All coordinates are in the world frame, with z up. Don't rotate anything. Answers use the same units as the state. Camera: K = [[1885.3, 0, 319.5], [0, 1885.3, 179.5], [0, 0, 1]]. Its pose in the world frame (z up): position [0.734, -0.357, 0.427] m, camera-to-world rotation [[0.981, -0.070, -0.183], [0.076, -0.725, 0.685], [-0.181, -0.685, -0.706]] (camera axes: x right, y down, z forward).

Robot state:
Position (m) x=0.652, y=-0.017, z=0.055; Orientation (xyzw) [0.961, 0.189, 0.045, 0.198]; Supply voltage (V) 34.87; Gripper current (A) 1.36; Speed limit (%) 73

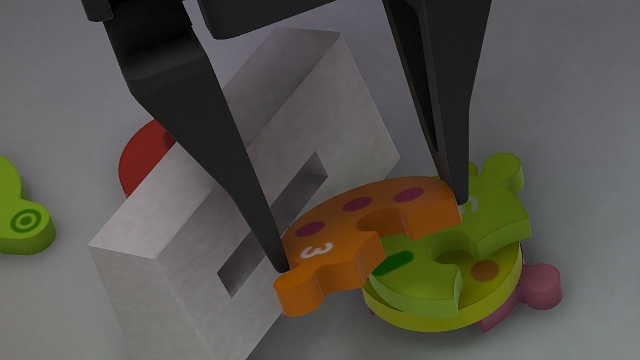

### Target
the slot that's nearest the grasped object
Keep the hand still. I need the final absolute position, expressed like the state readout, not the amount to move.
x=0.652, y=-0.017, z=0.055
